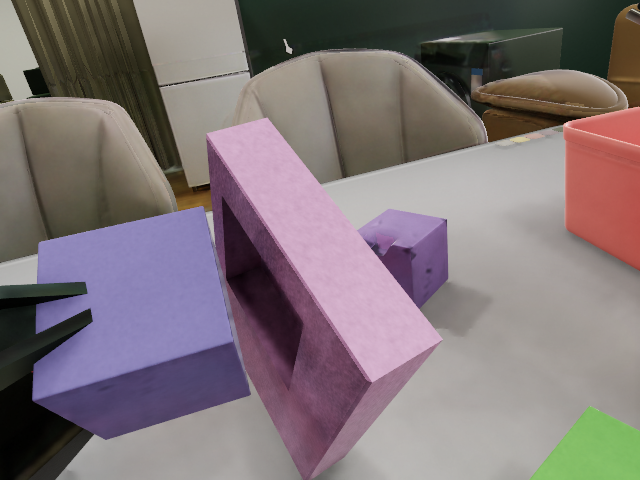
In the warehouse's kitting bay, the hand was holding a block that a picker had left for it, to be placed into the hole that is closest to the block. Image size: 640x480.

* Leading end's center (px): x=228, y=303
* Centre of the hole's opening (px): x=256, y=297
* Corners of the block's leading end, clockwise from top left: x=202, y=202, x=224, y=278, x=251, y=395, x=234, y=343
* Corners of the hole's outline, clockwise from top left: x=221, y=192, x=304, y=324, x=288, y=391, x=226, y=279
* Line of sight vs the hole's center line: 76 deg
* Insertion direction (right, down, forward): [0.84, -0.35, 0.41]
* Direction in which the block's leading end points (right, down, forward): [0.95, -0.23, 0.20]
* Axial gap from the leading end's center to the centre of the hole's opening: 11.5 mm
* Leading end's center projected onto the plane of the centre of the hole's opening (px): x=253, y=292
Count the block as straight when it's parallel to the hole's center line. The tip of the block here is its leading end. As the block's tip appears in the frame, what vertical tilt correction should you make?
Tip tilted up
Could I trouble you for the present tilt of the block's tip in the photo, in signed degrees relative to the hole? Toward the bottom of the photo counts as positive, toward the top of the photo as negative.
+9°
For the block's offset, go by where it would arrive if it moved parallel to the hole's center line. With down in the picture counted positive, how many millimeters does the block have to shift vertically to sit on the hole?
2.4 mm
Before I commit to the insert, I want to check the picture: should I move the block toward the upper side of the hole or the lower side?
Move it toward the lower side in the picture.
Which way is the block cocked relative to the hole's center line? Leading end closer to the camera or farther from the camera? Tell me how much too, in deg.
12 deg closer
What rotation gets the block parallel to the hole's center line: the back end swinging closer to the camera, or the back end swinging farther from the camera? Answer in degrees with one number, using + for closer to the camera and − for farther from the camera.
+12
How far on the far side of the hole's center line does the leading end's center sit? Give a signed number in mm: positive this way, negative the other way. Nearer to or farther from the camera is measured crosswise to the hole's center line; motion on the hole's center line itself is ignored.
+1.6
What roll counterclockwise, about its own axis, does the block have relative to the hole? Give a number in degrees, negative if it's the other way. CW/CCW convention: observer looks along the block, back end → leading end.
0
